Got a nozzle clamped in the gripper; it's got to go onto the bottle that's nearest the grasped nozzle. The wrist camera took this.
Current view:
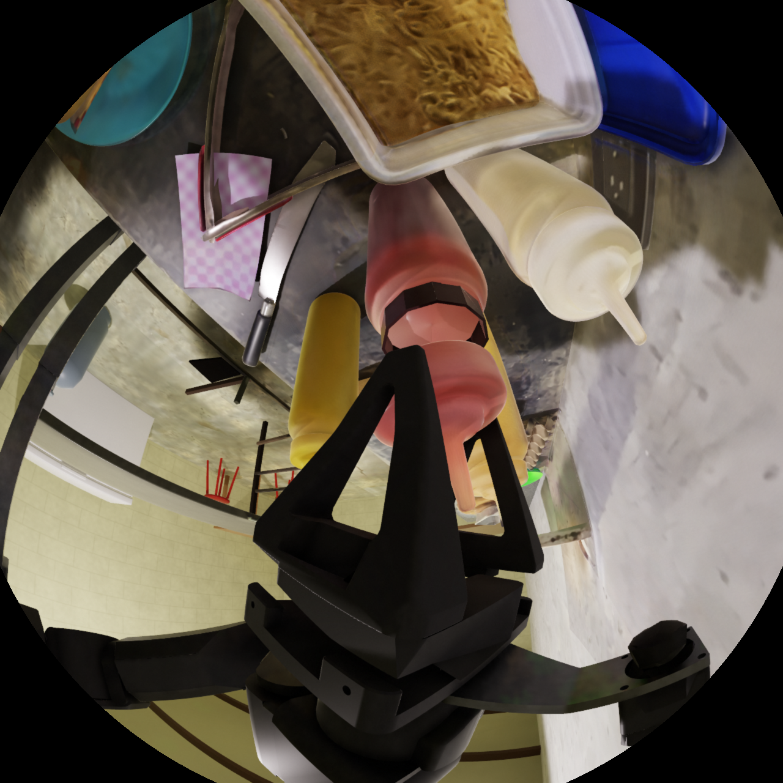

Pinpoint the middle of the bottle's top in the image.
[436, 343]
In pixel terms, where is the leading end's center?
[431, 386]
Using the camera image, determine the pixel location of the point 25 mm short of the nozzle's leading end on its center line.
[447, 437]
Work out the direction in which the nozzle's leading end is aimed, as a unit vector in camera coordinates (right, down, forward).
[-0.15, -0.78, 0.60]
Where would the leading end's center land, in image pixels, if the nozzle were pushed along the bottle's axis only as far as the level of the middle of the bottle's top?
[425, 348]
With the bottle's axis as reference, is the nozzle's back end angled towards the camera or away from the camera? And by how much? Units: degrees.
towards, 1.3°
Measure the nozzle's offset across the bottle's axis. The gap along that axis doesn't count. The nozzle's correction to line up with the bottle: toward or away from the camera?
Toward
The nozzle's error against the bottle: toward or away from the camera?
Away
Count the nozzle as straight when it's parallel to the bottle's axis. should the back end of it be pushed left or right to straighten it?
left
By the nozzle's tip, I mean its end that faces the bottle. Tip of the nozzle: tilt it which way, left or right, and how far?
6.8° to the right
